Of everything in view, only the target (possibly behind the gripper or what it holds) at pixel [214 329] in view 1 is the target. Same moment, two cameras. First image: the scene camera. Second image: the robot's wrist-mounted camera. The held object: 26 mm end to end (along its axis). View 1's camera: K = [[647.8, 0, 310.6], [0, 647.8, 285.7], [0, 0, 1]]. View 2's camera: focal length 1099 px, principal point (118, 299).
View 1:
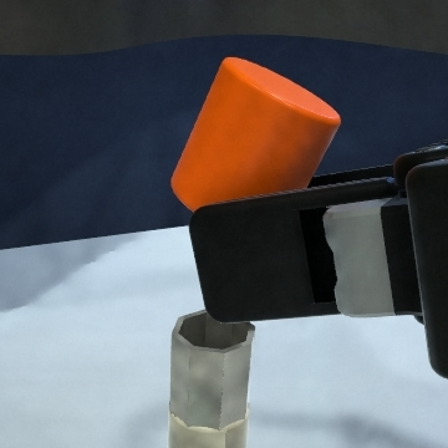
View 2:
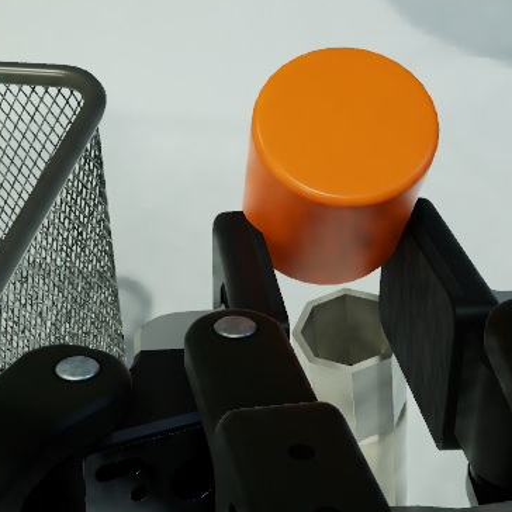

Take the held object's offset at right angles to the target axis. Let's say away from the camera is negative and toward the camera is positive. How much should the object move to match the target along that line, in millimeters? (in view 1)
-3.4 mm
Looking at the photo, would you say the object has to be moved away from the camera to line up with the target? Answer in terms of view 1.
Yes
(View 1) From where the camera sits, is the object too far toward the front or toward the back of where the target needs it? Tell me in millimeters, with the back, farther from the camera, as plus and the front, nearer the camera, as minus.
-3.4 mm
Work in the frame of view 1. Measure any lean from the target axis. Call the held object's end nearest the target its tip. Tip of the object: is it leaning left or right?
Left.
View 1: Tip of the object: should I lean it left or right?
Right.
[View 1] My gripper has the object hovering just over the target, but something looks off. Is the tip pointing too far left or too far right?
Too far left.
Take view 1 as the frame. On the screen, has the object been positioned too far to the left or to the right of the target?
It has been positioned too far to the right.
